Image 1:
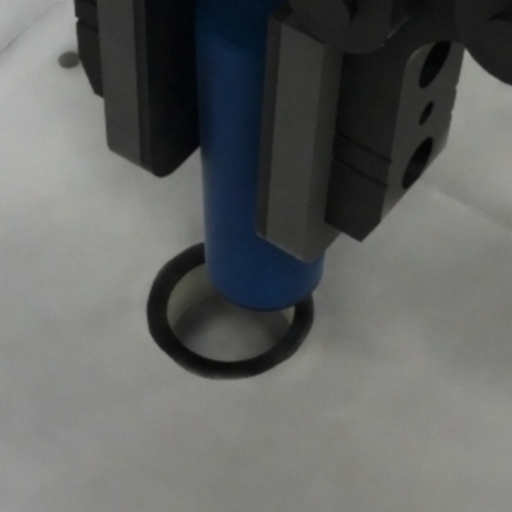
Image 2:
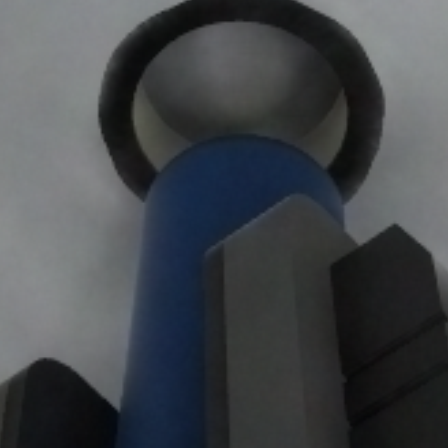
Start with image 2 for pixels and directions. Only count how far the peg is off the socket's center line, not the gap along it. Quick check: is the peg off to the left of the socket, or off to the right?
It's off to the right.
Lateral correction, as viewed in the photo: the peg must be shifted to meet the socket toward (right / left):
Left
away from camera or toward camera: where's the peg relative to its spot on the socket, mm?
away from camera, 4.9 mm
